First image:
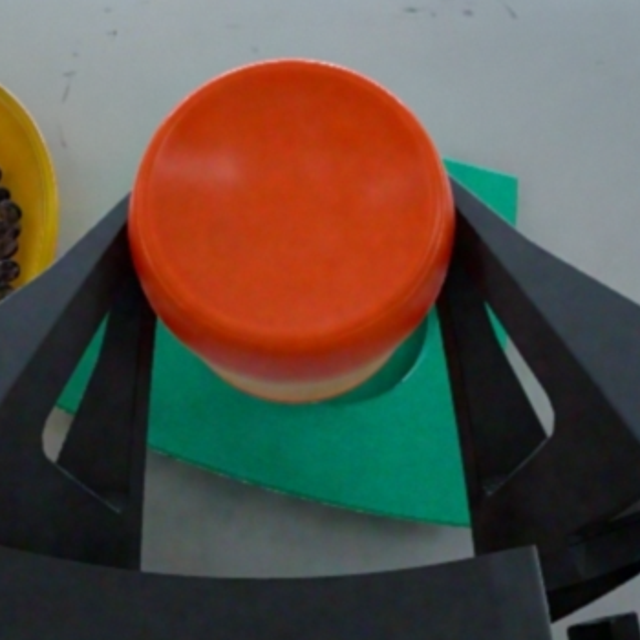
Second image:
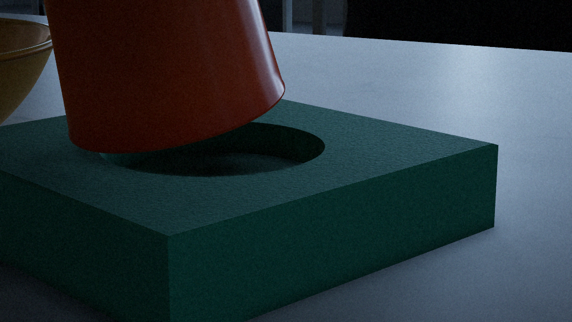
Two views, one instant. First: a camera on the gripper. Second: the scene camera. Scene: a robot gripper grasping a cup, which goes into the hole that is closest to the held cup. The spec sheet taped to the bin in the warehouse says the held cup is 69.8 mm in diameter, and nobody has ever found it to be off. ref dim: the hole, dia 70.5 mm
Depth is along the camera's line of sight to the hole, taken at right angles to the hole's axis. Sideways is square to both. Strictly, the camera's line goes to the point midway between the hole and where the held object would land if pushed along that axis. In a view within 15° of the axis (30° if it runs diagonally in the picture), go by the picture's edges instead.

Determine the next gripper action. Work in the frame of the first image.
Swing the cup's top 12.5 deg to the far side, pivoting on its leading end. Move the cup 11.7 mm right and 5.0 mm to the far side. Then slide it straight in.
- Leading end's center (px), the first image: [295, 287]
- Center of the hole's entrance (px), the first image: [332, 297]
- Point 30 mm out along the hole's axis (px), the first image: [349, 259]
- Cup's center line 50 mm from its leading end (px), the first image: [293, 248]
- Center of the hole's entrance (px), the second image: [213, 145]
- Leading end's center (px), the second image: [177, 110]
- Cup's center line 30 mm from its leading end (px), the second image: [155, 19]
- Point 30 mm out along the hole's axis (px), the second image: [211, 51]
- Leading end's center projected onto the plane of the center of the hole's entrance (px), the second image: [178, 141]
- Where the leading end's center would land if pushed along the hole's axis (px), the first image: [292, 298]
